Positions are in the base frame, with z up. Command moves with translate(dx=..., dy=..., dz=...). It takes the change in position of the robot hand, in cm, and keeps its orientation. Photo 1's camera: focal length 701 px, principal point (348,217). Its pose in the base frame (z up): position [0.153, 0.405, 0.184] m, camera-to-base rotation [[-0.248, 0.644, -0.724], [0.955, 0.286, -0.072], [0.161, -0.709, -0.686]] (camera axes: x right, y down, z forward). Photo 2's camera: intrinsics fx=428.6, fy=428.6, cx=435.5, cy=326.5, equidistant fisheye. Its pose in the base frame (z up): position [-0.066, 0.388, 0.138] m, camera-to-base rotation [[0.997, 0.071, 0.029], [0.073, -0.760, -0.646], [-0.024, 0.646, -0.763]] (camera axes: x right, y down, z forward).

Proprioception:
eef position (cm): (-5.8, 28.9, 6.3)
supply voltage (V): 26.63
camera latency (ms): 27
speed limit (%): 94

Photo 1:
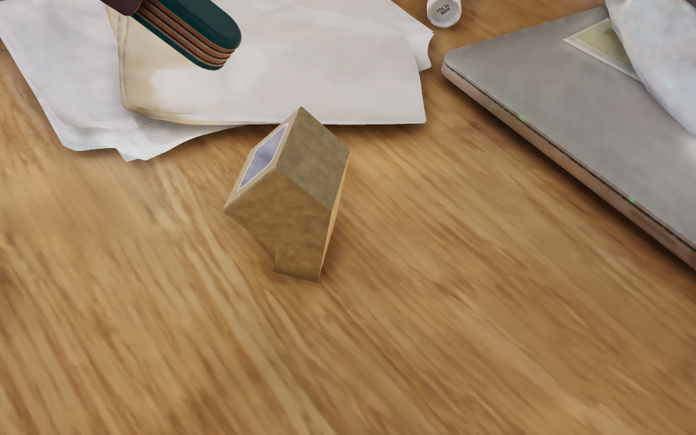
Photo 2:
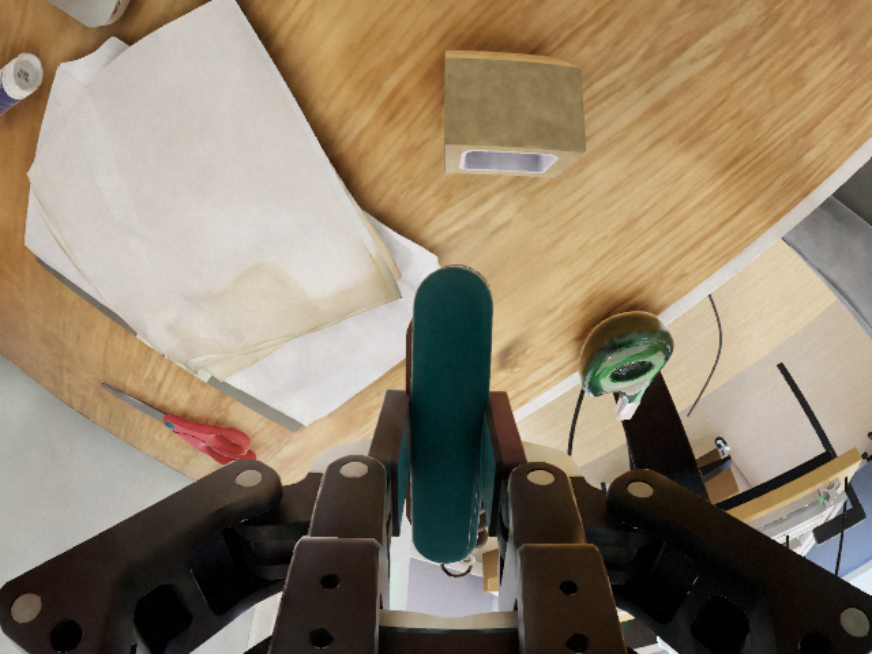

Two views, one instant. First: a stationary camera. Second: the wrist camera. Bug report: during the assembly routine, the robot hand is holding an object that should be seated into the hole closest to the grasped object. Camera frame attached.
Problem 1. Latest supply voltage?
26.63 V
